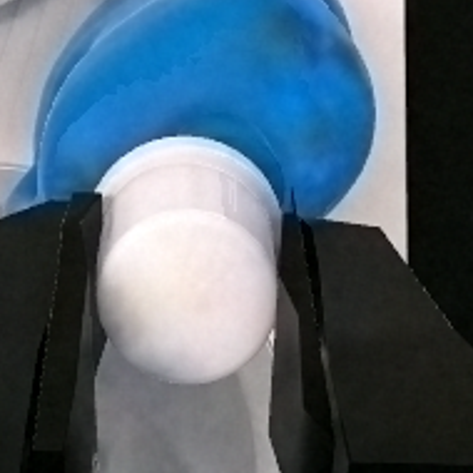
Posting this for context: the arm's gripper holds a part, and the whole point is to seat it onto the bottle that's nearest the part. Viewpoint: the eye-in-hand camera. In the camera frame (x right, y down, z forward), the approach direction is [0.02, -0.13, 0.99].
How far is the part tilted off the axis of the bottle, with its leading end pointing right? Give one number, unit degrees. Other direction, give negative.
1.3
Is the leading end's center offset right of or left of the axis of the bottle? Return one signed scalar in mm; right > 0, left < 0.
-6.5
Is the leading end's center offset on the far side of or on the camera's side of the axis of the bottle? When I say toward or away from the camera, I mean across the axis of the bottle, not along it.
far side
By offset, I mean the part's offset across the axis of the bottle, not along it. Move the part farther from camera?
No
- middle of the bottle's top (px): (226, 190)
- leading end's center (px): (184, 230)
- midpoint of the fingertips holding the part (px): (184, 253)
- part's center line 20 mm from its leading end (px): (187, 288)
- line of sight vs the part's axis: 18.6°
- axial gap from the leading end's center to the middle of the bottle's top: 0.9 mm
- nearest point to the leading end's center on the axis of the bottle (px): (227, 192)
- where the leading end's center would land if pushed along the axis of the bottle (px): (183, 227)
